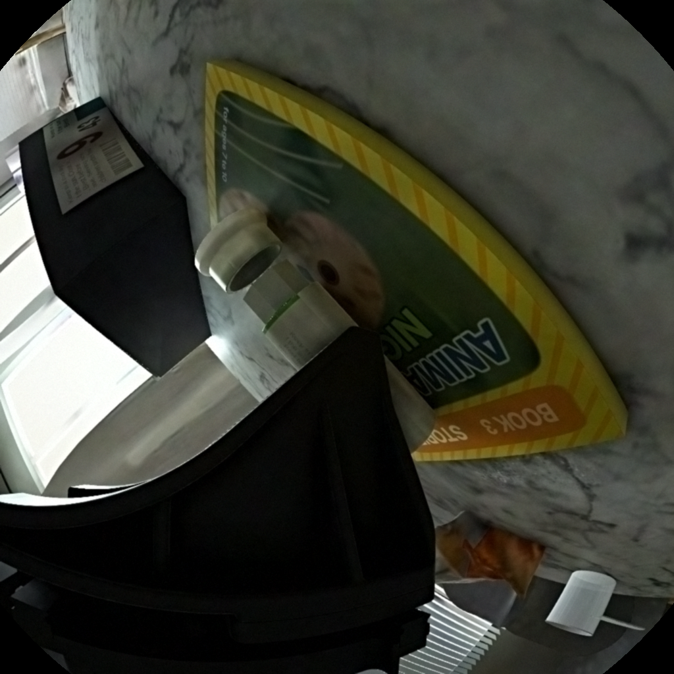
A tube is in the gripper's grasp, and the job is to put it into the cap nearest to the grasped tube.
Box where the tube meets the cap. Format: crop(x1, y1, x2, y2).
crop(210, 190, 390, 370)
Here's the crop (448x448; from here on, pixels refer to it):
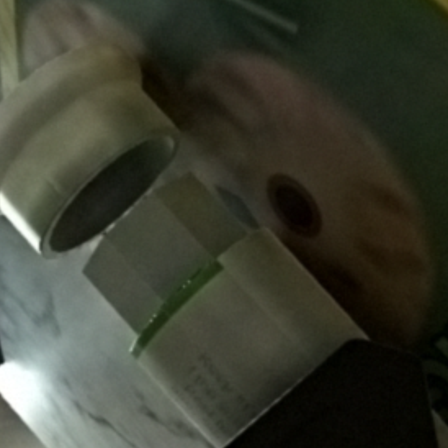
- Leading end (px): [140, 226]
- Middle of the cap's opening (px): [112, 195]
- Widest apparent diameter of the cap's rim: 164 px
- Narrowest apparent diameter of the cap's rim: 47 px
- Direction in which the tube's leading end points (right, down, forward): [-0.67, -0.74, -0.05]
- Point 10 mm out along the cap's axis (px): [154, 241]
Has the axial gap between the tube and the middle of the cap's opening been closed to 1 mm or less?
No
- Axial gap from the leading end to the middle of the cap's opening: 6.4 mm
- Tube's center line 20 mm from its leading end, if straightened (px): [226, 319]
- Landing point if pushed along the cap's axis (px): [114, 197]
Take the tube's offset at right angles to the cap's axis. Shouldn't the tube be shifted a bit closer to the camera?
Yes
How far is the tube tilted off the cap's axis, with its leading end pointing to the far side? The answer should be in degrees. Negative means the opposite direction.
1
